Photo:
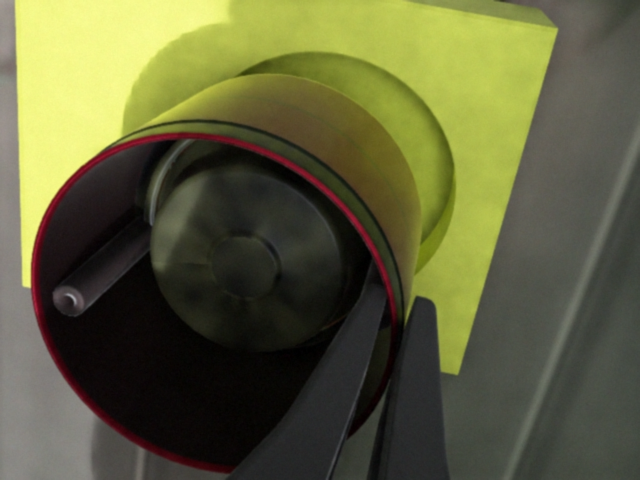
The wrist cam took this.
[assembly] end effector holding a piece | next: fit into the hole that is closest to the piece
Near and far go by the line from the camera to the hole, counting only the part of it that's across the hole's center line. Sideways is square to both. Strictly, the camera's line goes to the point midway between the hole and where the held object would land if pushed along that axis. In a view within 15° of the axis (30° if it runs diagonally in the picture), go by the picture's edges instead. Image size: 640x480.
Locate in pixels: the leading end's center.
(279, 216)
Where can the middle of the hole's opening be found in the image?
(317, 189)
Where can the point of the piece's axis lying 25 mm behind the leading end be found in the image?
(248, 259)
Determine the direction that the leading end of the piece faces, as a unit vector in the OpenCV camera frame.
[0.20, -0.38, 0.91]
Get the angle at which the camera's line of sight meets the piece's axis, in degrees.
25
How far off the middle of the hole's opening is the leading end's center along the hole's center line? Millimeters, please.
16.5 mm
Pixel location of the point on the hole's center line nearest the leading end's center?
(308, 215)
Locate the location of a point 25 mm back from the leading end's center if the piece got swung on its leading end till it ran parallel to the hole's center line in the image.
(257, 265)
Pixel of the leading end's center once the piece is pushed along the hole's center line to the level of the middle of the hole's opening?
(290, 190)
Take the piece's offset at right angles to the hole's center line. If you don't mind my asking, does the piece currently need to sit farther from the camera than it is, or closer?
closer
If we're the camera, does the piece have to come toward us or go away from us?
toward us
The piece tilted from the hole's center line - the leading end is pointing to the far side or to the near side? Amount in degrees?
1 degree to the far side
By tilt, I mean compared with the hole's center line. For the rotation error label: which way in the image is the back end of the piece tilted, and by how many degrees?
Left, 5°
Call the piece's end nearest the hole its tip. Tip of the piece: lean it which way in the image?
Left
